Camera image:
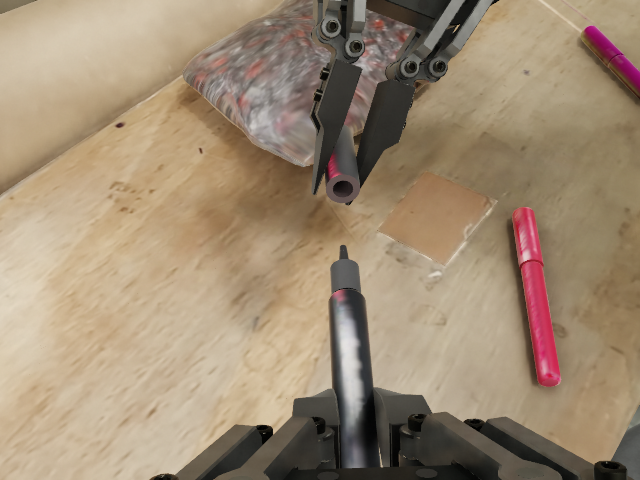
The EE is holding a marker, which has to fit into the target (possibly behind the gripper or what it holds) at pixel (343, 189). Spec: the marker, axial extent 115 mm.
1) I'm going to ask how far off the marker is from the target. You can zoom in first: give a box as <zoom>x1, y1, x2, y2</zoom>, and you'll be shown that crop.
<zoom>250, 130, 440, 320</zoom>
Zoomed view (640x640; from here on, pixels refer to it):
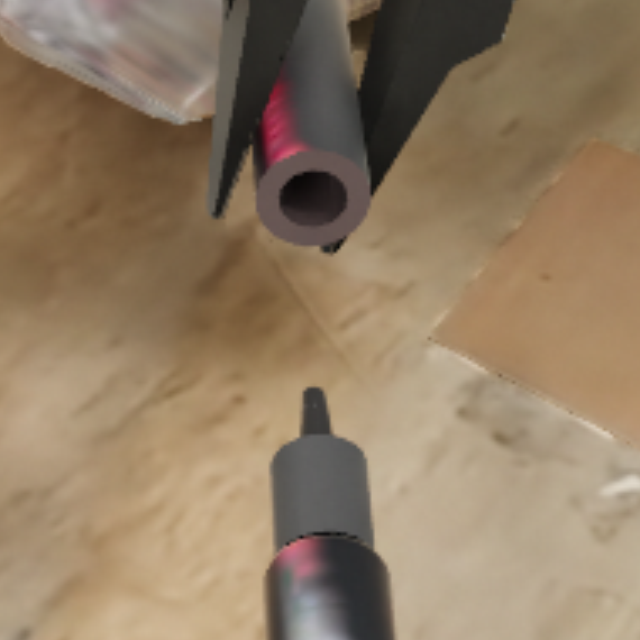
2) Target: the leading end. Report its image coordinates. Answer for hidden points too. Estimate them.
(313, 393)
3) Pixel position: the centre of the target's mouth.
(313, 198)
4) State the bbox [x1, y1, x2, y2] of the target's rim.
[279, 170, 347, 227]
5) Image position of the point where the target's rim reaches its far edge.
(315, 227)
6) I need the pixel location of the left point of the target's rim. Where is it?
(278, 202)
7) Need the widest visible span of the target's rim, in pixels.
69
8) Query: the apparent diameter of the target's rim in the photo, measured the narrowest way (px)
57
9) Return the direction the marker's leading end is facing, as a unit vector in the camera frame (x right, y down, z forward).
[-0.02, -0.71, 0.71]
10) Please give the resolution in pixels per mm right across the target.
7.6
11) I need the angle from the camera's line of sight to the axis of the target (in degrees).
34
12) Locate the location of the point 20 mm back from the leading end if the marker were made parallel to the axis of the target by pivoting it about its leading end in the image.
(323, 501)
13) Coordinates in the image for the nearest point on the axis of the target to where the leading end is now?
(328, 346)
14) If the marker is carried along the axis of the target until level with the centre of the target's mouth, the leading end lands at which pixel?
(299, 244)
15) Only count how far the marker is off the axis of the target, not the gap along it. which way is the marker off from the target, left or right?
left
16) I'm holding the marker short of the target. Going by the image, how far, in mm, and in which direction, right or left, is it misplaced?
2.4 mm, left
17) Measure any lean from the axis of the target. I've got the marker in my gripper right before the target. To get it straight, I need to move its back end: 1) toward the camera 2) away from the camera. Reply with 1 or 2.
1
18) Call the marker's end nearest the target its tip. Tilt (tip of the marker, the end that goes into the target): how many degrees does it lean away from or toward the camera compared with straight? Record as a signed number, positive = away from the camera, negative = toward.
-7°
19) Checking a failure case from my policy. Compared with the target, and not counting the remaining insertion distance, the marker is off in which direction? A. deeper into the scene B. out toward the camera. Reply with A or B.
A
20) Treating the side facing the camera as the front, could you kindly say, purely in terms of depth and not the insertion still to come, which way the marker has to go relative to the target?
Toward the front
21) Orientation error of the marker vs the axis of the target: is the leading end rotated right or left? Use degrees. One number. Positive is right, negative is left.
1
